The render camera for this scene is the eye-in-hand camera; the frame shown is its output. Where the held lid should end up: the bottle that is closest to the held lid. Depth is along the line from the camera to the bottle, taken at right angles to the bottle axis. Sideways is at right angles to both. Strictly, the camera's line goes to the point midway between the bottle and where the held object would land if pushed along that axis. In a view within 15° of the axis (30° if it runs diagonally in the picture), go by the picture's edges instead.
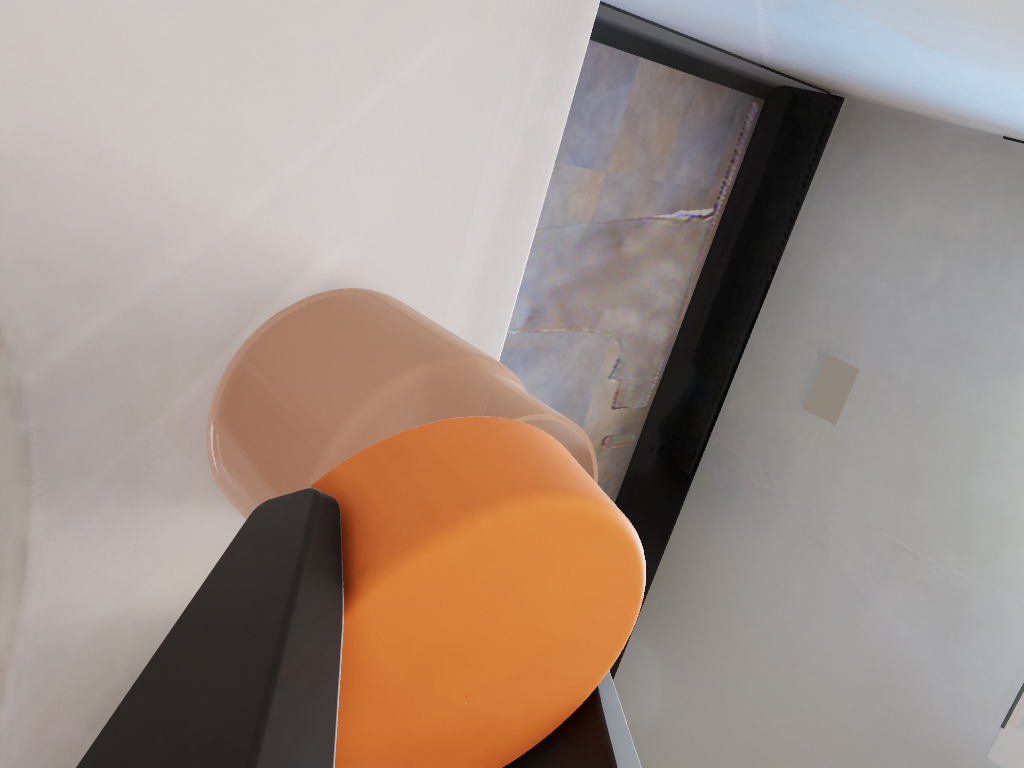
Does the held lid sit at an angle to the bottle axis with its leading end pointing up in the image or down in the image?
Up

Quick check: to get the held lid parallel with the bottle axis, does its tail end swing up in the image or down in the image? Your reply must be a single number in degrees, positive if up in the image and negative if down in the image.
11
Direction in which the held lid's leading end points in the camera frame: [-0.49, -0.52, 0.70]

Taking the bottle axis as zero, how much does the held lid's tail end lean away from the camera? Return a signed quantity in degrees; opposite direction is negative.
-4
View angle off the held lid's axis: 52°
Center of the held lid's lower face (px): [420, 577]
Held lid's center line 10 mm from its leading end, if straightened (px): [464, 617]
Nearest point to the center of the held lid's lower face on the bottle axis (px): [522, 566]
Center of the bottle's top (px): [495, 544]
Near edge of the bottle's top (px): [427, 480]

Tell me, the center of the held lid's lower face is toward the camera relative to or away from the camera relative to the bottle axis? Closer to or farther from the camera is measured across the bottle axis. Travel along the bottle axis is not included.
Toward

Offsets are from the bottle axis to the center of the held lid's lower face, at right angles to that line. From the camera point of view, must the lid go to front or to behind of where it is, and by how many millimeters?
To behind, 19.4 mm
